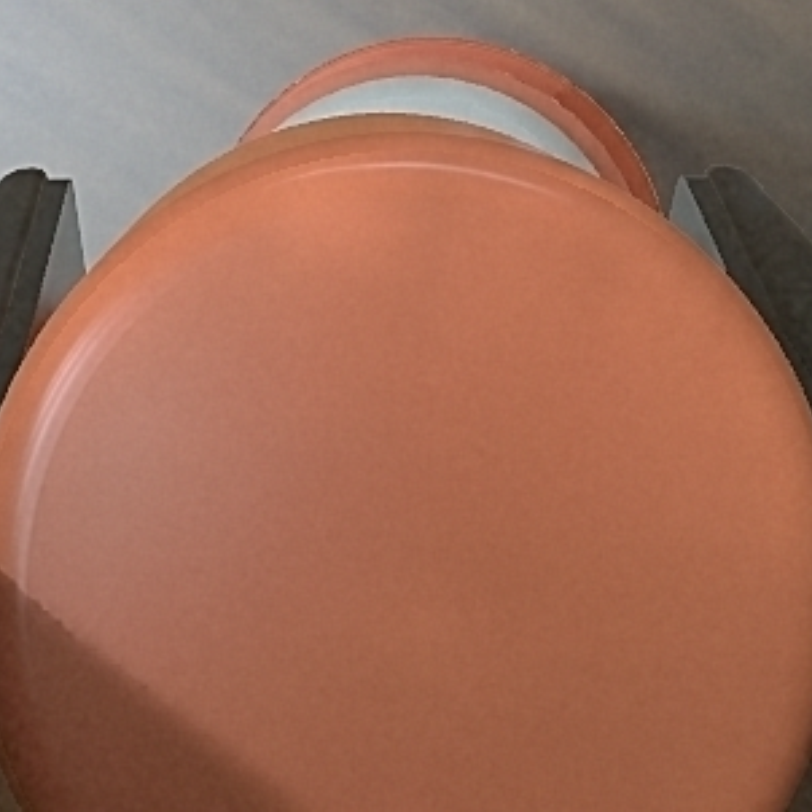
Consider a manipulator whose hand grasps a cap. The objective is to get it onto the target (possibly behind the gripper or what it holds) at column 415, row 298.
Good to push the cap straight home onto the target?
Not yet. Tilt the cap's tail end 6 degrees left, pivoting on its leading end. Shift the cap 4 mm up in the image. Then guide it straight on.
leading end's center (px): (385, 460)
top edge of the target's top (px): (415, 74)
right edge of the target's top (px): (638, 299)
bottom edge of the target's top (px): (415, 526)
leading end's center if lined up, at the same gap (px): (368, 359)
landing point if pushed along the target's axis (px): (428, 376)
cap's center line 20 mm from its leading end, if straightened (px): (340, 550)
